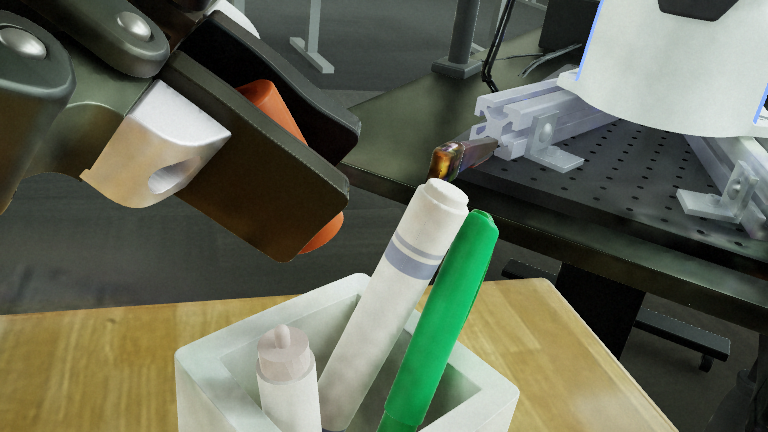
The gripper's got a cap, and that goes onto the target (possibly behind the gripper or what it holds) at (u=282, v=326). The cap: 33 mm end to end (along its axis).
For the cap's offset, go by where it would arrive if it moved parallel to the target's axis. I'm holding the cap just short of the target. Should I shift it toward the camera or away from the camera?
I should shift it toward the camera.

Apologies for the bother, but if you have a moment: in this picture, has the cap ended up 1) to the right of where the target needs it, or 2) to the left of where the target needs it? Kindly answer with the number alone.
1

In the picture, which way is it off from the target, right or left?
right

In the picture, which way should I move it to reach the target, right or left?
left

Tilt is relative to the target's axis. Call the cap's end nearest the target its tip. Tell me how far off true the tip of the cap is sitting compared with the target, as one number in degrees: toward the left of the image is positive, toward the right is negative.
-28°

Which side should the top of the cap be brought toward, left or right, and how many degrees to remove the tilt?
Right, 28°

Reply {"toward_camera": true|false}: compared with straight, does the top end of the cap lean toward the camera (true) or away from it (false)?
{"toward_camera": true}

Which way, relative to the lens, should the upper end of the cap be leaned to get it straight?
Away from the lens

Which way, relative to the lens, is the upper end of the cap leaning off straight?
Toward the lens
